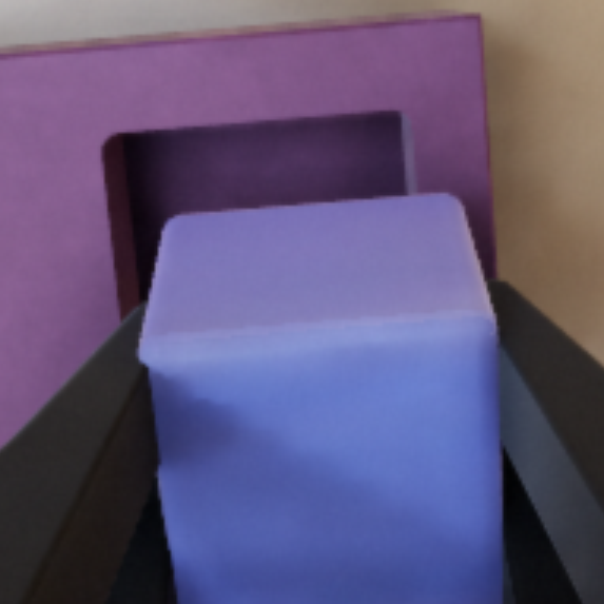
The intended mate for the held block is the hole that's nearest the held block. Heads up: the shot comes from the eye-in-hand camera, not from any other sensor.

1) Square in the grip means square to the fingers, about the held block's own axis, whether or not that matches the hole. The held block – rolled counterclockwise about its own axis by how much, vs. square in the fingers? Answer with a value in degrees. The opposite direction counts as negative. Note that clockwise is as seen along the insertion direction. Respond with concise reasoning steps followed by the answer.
Across its leading end, its midline runs from (182, 347) to (465, 324)
Square in the fingers, that would run from (182, 344) to (465, 327)
So it's rolled about 1° counterclockwise
Answer: 1
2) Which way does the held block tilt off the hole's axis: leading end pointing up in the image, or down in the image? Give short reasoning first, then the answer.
Leading end at (323, 335)
20 mm back along its center line: (329, 450)
If it were straight, that would be at (327, 395)
The difference has a component of 56.7 px down in the image
At about 11.18 px/mm, that's 56.7 / 11.18 = 5.1 mm
Its rear end leans asin(5.1 / 20) = 15° that way, so its leading end points up in the image
Answer: up
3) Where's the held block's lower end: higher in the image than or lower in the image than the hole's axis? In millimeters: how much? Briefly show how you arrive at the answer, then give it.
Leading end at (323, 335), hole at (270, 281)
Gap along the axis ≈ 6.1 mm
Pushed straight in, it lands at (322, 320)
Its miss has a component of 39.2 px down in the image
Scale that way ≈ 9.34 px/mm
Offset = 39.2 / 9.34 = 4.2 mm
Answer: lower, 4.2 mm
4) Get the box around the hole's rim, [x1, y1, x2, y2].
[99, 108, 433, 448]
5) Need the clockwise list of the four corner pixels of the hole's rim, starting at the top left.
(99, 134), (410, 108), (433, 422), (134, 448)
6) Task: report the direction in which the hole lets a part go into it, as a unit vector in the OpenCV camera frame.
[-0.03, -0.17, 0.99]
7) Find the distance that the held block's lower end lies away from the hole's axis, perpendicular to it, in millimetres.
6.9 mm
